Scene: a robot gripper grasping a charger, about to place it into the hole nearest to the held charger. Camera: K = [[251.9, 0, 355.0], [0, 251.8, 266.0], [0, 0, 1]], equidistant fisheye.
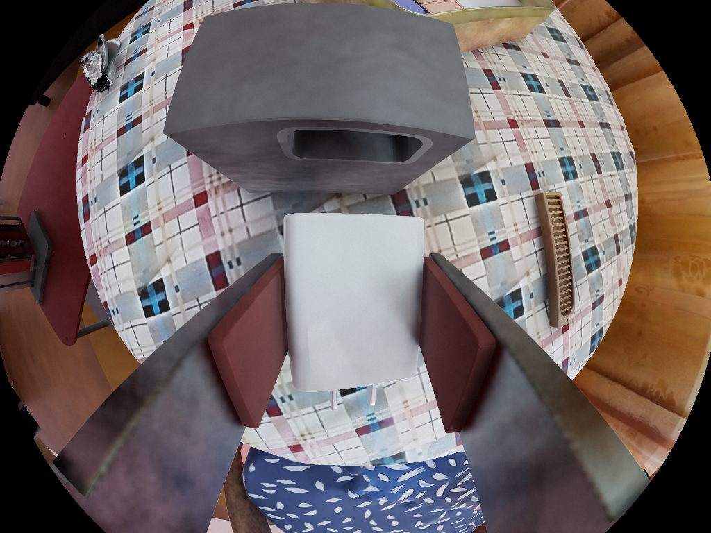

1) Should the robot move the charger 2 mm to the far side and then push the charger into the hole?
No. Twist the charger 7° counterclockwise, as seen from its rear end. Then make that move, and guide it straight in.

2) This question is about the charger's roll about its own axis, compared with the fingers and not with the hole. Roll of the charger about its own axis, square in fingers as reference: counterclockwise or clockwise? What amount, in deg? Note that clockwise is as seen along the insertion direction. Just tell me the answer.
Clockwise, 16°
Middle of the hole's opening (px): [353, 147]
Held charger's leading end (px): [352, 217]
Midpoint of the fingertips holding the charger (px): [355, 293]
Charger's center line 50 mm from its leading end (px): [352, 381]
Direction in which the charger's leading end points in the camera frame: [0.00, -1.00, -0.09]
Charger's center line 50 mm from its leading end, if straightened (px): [349, 381]
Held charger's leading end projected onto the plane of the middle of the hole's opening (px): [353, 144]
